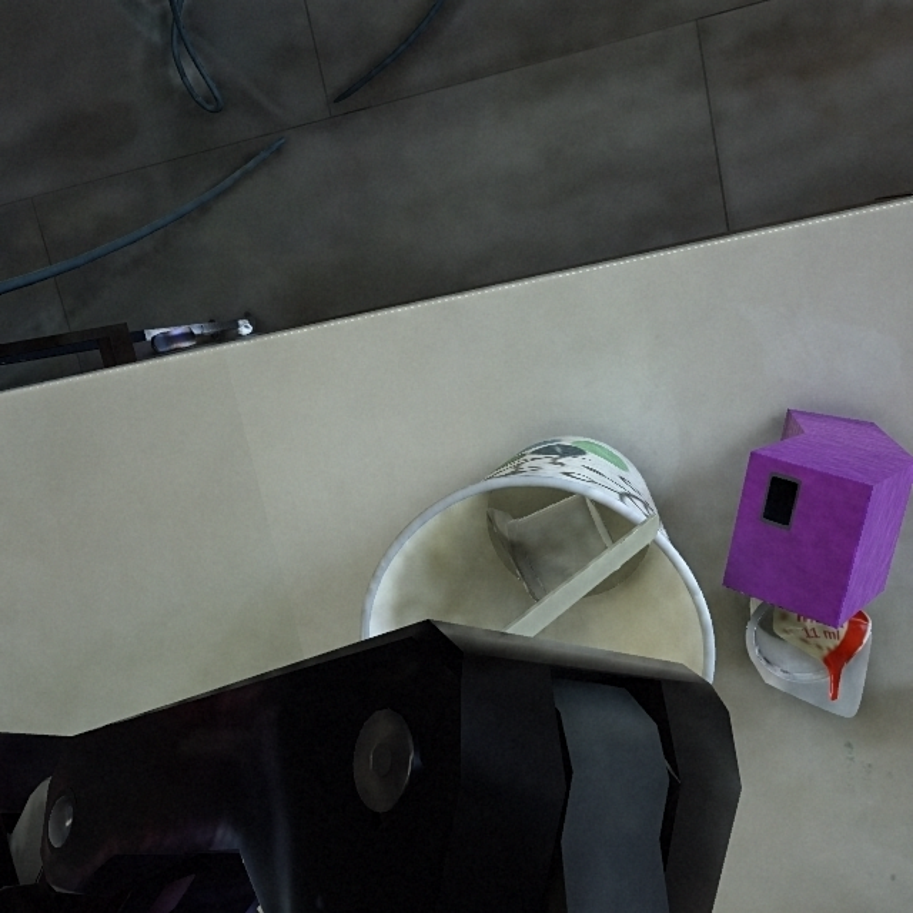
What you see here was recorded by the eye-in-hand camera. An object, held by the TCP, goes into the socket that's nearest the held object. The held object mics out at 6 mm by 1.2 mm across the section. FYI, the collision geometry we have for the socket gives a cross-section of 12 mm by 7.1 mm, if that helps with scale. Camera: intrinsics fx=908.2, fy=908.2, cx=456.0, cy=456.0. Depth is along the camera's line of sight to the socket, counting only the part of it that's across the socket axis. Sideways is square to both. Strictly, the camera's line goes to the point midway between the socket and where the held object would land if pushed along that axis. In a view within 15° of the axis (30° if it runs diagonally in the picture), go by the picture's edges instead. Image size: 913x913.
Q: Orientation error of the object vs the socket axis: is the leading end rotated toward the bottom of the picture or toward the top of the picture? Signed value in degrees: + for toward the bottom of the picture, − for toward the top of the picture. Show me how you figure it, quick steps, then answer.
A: Leading end at (656, 523)
50 mm back along its center line: (532, 621)
If it were straight, that would be at (526, 576)
The difference has a component of 44.0 px toward the bottom of the picture
At about 5.36 px/mm, that's 44.0 / 5.36 = 8.2 mm
Its tail end leans asin(8.2 / 50) = 9° that way, so its leading end points toward the top of the picture
Answer: -9
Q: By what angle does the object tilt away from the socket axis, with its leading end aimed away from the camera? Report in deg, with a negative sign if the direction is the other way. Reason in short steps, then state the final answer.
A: Leading end at (656, 523)
50 mm back along its center line: (532, 621)
If it were straight, that would be at (526, 576)
The difference has a component of 15.8 px further from the camera
At about 4.02 px/mm, that's 15.8 / 4.02 = 3.9 mm
Its tail end leans asin(3.9 / 50) = 4° that way, so its leading end points nearer to the camera
Answer: -4
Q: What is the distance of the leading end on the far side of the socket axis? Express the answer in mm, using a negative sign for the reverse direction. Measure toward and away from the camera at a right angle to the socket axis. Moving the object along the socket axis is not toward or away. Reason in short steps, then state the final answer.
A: Leading end at (656, 523), socket at (780, 500)
Gap along the axis ≈ 48.9 mm
Pushed straight in, it lands at (745, 487)
Its miss has a component of 25.0 px further from the camera
Scale that way ≈ 3.55 px/mm
Offset = 25.0 / 3.55 = 7.0 mm
Answer: 7.0
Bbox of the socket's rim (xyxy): [762, 475, 798, 526]
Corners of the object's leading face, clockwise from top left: (655, 511), (660, 512), (658, 535), (653, 533)
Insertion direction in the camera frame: [0.65, -0.14, 0.74]
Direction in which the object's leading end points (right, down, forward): [0.63, -0.32, 0.71]
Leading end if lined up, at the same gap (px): (695, 540)
